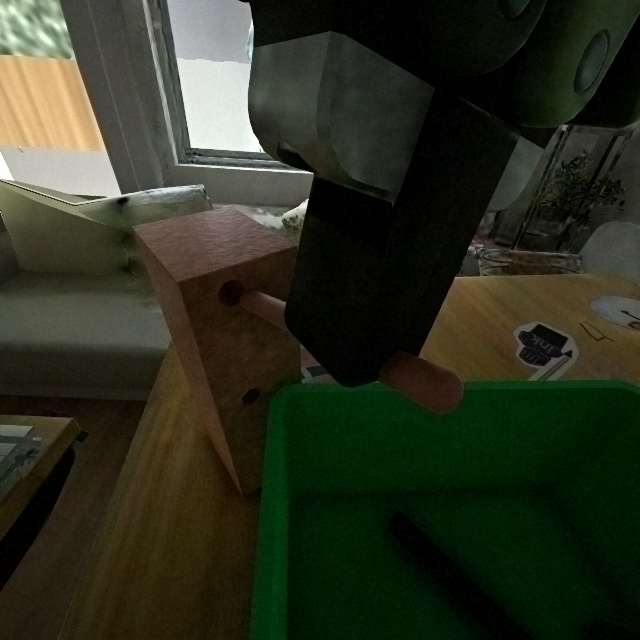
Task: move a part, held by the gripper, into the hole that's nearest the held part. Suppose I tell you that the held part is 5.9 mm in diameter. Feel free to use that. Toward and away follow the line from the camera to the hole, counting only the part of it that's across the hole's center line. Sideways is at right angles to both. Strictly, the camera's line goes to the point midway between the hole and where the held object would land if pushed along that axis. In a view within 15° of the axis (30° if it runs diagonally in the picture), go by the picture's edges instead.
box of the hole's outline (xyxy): [218, 279, 246, 306]
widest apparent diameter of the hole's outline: 30 px
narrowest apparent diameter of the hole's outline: 24 px
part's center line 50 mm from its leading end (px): (369, 356)
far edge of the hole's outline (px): (241, 301)
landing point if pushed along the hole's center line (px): (245, 295)

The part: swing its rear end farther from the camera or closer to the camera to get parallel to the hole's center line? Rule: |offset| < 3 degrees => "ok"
farther

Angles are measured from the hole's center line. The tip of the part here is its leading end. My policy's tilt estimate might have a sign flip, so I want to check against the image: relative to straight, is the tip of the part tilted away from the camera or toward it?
The tip is tilted away from the camera.

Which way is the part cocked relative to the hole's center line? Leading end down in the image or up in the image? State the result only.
down

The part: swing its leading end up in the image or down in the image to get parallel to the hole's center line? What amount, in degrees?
up, 7 degrees
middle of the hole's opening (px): (232, 293)
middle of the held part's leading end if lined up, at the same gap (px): (234, 295)

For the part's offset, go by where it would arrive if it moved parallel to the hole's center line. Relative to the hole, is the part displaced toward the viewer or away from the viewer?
Away from the viewer
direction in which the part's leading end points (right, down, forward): [-0.58, -0.25, 0.77]
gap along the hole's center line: 1 mm
